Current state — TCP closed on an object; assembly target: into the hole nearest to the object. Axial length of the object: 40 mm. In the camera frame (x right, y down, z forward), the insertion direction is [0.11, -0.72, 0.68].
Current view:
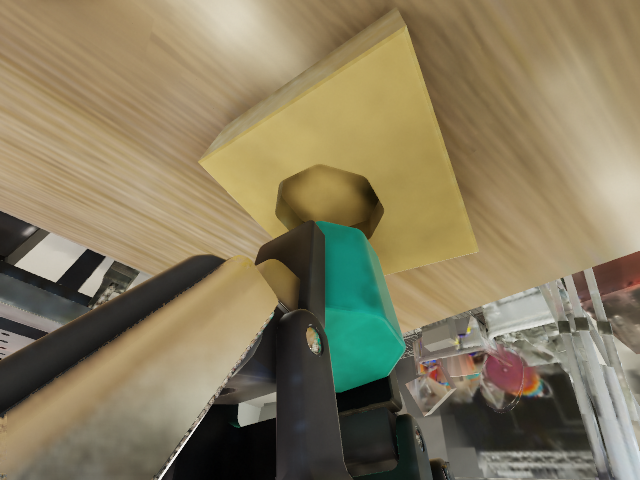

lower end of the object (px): (327, 263)
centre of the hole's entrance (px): (328, 212)
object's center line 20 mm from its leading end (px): (328, 302)
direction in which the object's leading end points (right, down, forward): [-0.01, -0.57, 0.82]
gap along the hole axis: 10.0 mm
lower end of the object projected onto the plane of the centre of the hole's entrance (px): (329, 244)
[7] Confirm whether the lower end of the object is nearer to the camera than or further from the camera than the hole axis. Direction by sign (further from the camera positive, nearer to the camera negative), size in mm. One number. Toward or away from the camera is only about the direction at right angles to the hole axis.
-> 17.2
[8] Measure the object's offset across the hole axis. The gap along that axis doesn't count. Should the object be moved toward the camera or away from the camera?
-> toward the camera
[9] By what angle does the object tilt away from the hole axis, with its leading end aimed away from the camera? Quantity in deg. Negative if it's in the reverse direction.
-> 12
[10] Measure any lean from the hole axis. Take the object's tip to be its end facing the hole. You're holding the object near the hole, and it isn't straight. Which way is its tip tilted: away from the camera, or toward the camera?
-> away
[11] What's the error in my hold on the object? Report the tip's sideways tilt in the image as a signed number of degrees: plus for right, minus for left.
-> -6°
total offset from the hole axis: 17.3 mm
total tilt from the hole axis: 14°
